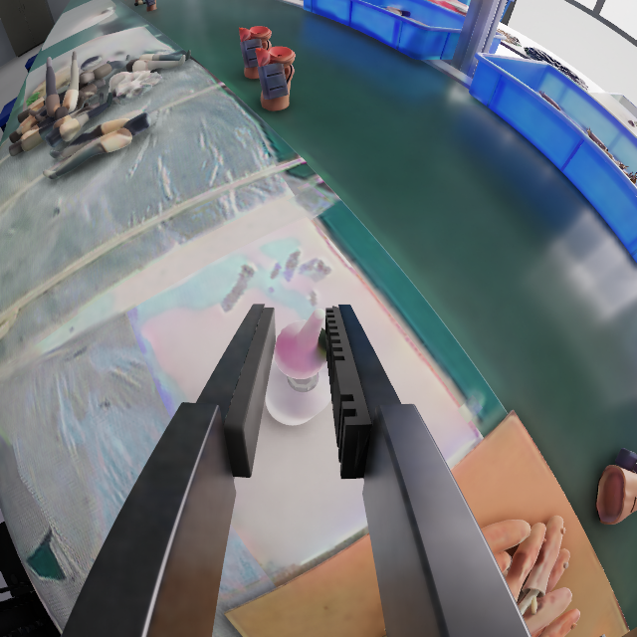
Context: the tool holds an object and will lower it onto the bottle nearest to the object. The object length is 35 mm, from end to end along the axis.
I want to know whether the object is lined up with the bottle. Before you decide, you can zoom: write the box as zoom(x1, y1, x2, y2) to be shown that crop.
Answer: zoom(230, 270, 410, 450)
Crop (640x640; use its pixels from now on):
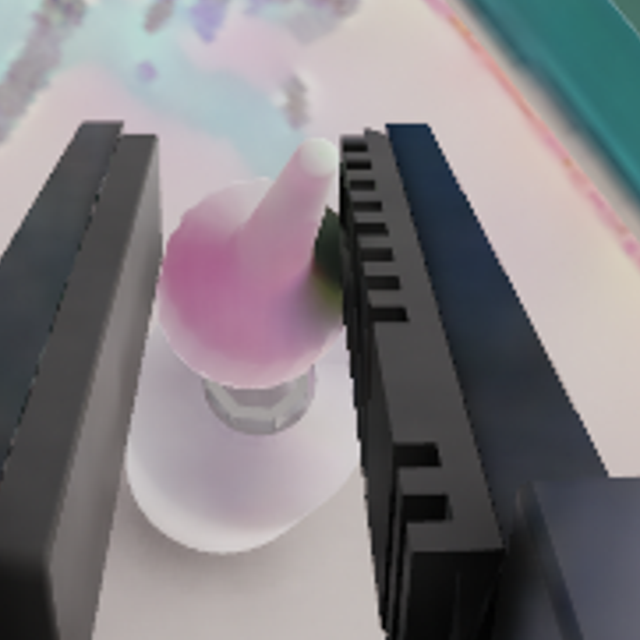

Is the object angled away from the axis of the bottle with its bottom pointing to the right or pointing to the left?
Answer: left

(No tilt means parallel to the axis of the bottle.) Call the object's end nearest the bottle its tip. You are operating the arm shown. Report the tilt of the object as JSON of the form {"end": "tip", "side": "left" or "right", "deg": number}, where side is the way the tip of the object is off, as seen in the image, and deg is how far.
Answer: {"end": "tip", "side": "left", "deg": 6}

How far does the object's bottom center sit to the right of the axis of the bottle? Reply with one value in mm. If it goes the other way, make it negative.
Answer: -1

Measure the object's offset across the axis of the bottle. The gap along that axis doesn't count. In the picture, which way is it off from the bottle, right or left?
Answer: left

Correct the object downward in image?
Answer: No

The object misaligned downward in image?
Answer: Yes

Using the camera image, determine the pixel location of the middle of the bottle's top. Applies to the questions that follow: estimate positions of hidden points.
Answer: (257, 370)

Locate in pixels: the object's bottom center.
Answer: (246, 300)

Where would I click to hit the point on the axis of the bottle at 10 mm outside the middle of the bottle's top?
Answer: (258, 348)

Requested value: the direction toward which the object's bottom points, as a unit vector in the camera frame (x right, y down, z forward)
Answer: [-0.17, 0.36, 0.92]

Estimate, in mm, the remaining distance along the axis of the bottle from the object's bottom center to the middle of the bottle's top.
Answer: Unclear from nearly end-on: about 30 to 45 mm. A look from the side would help.

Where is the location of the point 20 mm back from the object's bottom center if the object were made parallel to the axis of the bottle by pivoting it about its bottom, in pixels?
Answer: (246, 217)

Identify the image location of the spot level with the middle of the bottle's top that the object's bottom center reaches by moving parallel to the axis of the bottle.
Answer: (246, 389)

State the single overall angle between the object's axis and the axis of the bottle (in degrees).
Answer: 7°
